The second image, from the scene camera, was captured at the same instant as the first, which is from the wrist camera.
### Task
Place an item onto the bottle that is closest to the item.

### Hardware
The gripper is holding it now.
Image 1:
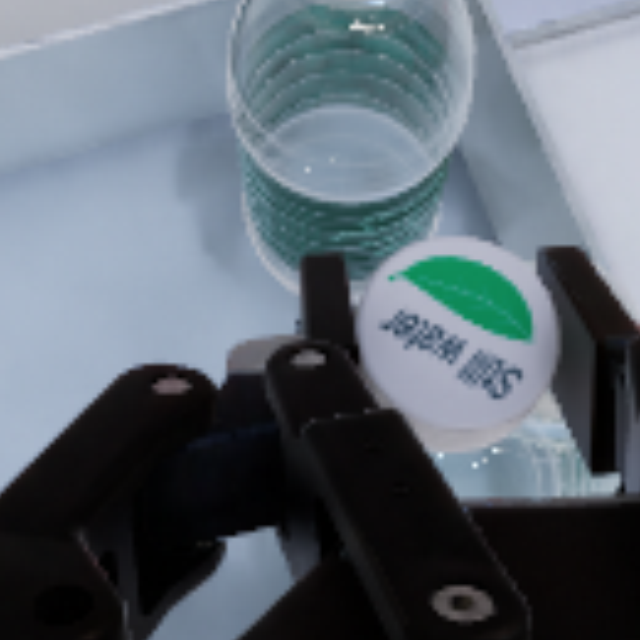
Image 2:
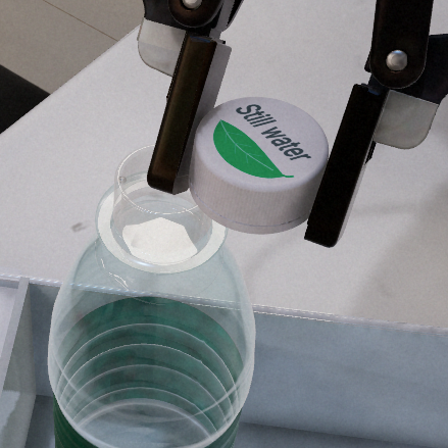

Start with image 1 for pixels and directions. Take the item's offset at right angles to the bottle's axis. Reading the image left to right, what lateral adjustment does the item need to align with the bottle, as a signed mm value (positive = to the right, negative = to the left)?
+22 mm
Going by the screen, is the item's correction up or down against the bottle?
The correction is up on the screen.
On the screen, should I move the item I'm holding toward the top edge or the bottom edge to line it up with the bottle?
top
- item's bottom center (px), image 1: [445, 354]
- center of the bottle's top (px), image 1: [569, 326]
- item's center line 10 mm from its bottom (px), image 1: [453, 338]
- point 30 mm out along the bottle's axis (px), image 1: [612, 269]
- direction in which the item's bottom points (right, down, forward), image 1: [0.03, 0.38, 0.92]
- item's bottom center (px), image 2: [254, 184]
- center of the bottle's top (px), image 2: [165, 178]
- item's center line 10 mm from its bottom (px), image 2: [259, 156]
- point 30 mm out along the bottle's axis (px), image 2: [172, 89]
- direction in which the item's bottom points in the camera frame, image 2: [-0.03, 0.66, 0.75]
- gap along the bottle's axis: 3 mm
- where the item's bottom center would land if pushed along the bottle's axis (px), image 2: [253, 191]
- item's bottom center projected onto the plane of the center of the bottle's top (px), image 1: [443, 358]
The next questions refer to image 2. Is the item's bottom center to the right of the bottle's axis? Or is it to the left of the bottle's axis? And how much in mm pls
22 mm right
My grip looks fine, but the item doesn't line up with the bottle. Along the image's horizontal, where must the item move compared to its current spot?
To the left of it.
